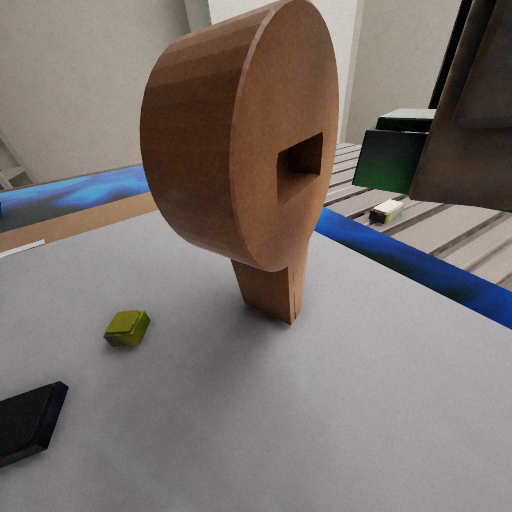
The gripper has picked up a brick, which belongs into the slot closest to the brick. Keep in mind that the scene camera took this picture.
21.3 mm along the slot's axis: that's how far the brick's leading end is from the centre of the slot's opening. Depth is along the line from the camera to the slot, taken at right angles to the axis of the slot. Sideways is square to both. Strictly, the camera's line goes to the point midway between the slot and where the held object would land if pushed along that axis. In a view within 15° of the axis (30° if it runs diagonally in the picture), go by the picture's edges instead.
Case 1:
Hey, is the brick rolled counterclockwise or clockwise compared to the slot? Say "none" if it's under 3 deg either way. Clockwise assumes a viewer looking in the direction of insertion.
none
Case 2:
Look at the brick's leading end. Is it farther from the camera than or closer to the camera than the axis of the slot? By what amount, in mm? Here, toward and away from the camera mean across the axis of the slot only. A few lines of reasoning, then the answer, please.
Leading end at x=375, y=141, slot at x=303, y=166
Gap along the axis ≈ 21.3 mm
Pushed straight in, it lands at x=292, y=141
Its miss has a component of 13.2 px closer to the camera
Scale that way ≈ 1.31 px/mm
Offset = 13.2 / 1.31 = 10.1 mm
So: 10.1 mm closer
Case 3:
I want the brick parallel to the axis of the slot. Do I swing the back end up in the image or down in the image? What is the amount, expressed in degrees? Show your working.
Leading end at x=375, y=141
10 mm back along its center line: x=426, y=145
If it were straight, that would be at x=427, y=141
The difference has a component of 4.1 px down in the image
At about 5.64 px/mm, that's 4.1 / 5.64 = 0.7 mm
Its back end leans asin(0.7 / 10) = 4° that way, so its leading end points up in the image
So: 4 deg up
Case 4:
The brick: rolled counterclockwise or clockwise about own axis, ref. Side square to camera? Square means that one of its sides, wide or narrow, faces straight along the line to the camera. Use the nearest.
counterclockwise
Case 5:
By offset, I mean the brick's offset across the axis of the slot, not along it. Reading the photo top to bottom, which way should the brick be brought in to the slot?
Toward the bottom
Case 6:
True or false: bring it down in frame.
True
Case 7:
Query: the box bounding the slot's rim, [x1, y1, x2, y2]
[275, 130, 323, 209]
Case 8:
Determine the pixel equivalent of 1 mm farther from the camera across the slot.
1.2
